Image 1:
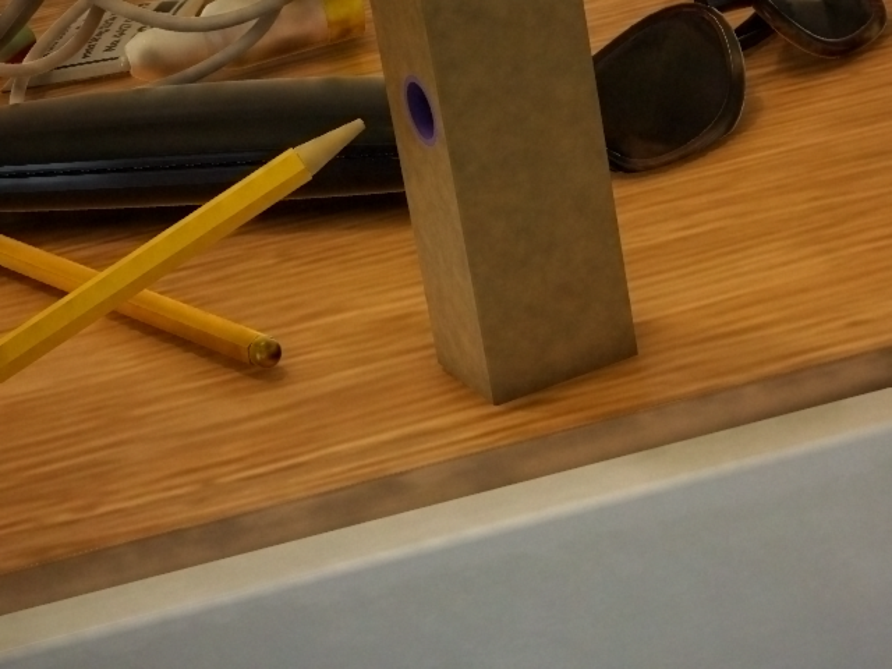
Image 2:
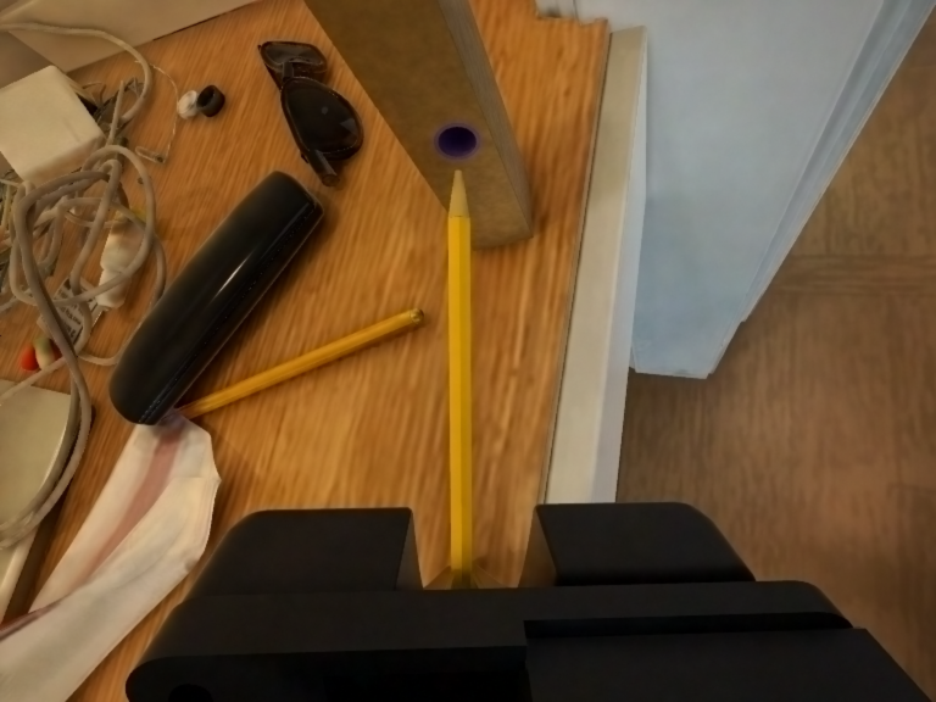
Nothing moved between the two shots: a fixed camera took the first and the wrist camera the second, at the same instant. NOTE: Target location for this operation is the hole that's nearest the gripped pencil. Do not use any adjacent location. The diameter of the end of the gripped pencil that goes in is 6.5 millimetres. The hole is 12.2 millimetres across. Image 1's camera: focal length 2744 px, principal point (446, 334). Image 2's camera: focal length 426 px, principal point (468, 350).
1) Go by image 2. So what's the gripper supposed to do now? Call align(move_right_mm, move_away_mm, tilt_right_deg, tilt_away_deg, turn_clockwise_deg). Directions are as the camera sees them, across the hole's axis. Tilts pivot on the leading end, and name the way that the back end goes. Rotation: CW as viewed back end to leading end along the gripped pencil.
align(-0.2, 1.8, 1, -22, 0)

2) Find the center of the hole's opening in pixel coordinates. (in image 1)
(420, 110)

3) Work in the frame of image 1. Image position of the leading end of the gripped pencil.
(362, 122)

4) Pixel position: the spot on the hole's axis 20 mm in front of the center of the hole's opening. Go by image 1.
(330, 139)

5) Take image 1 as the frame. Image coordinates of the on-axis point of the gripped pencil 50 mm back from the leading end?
(153, 260)

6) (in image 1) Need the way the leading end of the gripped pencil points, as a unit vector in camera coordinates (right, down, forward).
[0.83, -0.55, 0.04]

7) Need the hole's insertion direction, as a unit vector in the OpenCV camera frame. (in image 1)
[0.89, -0.31, 0.33]

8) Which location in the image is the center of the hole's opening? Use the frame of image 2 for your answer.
(457, 142)

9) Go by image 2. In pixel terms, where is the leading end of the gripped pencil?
(458, 171)

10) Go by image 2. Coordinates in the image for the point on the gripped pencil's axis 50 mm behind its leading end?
(459, 334)

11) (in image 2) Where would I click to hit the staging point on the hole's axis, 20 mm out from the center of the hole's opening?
(458, 194)

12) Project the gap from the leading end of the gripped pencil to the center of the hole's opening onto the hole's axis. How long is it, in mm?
13 mm

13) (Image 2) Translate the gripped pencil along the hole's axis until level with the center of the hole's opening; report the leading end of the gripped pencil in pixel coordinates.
(457, 137)

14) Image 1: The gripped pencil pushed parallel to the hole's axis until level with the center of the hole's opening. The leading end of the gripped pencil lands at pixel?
(420, 104)

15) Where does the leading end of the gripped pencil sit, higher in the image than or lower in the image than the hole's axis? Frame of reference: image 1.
Higher

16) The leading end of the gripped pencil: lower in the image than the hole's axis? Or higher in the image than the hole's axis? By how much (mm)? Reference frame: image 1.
Higher, 1 mm

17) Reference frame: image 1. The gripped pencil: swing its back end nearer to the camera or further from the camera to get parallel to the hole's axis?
Nearer
